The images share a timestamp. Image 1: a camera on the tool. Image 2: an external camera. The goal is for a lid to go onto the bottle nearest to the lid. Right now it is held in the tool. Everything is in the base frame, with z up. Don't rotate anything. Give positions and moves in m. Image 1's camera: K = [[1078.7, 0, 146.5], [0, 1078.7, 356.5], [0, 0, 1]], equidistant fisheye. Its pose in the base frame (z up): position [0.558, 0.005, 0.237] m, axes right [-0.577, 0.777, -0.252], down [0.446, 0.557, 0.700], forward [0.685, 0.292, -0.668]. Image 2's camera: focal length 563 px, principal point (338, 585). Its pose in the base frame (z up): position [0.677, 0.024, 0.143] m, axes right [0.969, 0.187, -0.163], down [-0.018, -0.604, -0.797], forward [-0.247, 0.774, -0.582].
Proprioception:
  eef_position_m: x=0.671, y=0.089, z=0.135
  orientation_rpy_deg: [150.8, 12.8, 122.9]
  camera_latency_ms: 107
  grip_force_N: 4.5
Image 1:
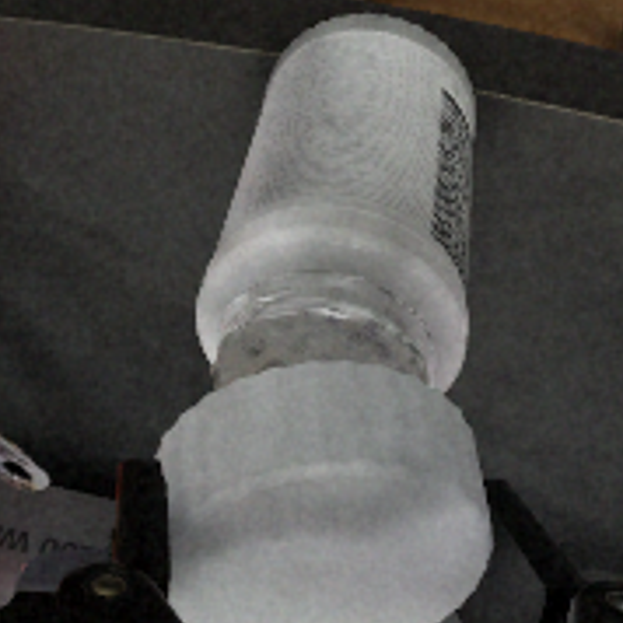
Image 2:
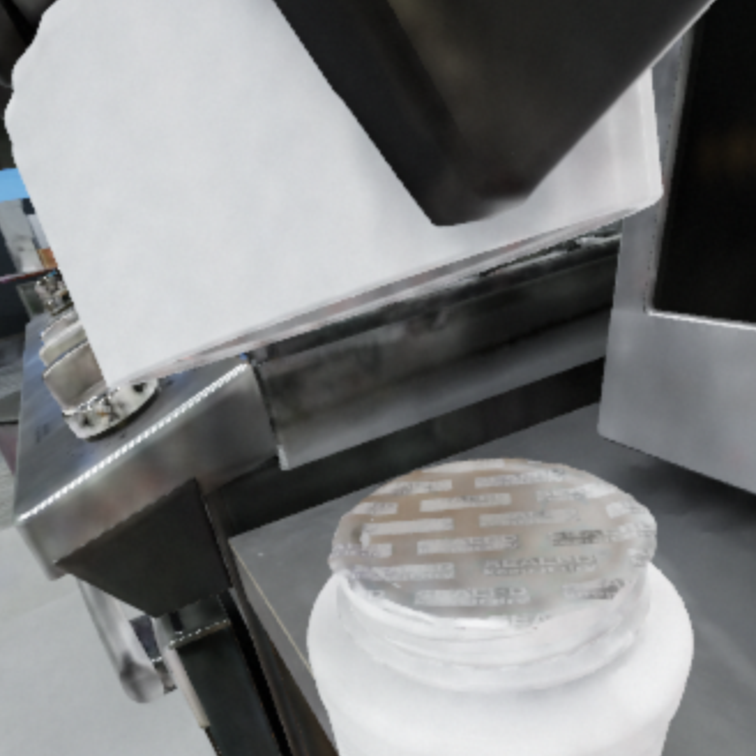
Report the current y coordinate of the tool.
0.089

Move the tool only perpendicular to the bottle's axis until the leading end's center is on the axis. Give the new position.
x=0.682, y=0.094, z=0.135

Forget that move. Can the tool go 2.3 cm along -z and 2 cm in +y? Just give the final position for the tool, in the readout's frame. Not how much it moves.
x=0.671, y=0.109, z=0.112
